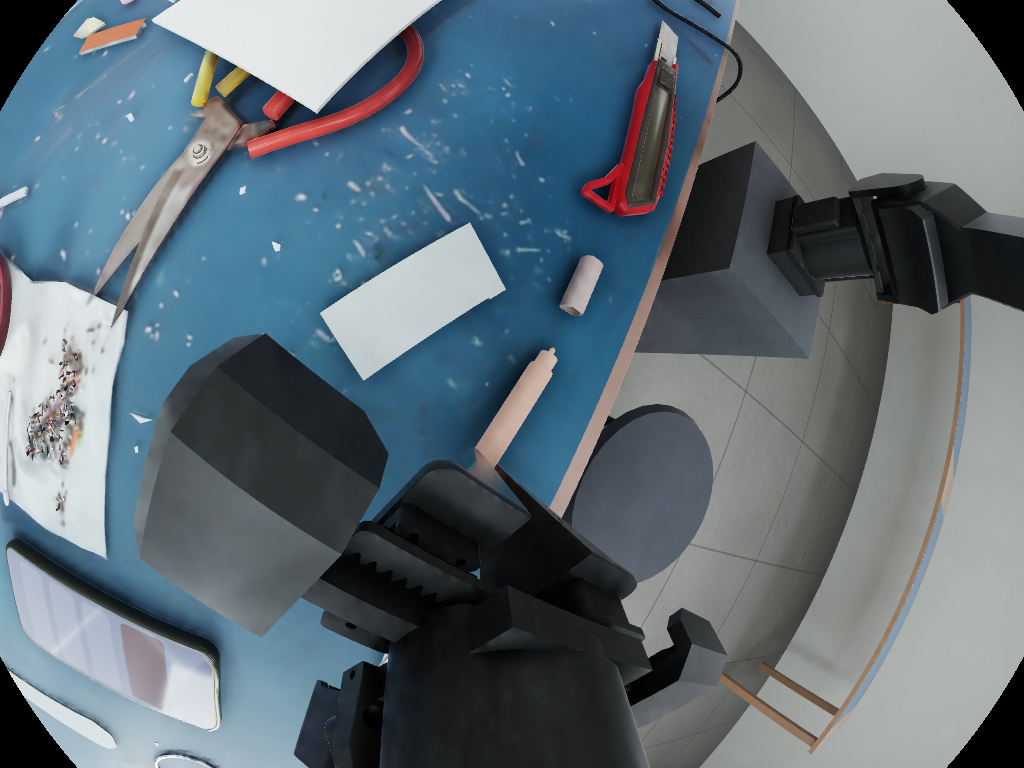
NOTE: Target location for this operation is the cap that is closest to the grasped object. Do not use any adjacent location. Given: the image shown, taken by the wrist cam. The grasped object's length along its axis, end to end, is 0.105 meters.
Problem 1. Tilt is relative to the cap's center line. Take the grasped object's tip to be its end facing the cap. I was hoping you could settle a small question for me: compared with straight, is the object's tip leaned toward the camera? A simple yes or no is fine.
No
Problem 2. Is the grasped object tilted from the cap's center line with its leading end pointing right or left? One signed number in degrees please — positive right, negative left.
7.2
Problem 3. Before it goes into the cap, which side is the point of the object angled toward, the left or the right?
It's angled toward the right.
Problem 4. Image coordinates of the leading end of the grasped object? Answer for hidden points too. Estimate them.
[553, 348]
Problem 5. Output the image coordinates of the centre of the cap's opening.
[570, 310]
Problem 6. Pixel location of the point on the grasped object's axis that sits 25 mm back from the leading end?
[527, 390]
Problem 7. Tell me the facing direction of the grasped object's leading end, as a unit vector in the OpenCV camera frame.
[0.52, -0.80, 0.30]
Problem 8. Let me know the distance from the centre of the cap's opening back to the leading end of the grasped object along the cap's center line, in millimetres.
20.1 mm
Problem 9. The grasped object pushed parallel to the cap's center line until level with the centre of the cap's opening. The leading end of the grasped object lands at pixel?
[570, 311]
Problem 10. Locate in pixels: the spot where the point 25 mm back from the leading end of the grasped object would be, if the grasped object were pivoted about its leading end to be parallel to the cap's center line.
[532, 396]
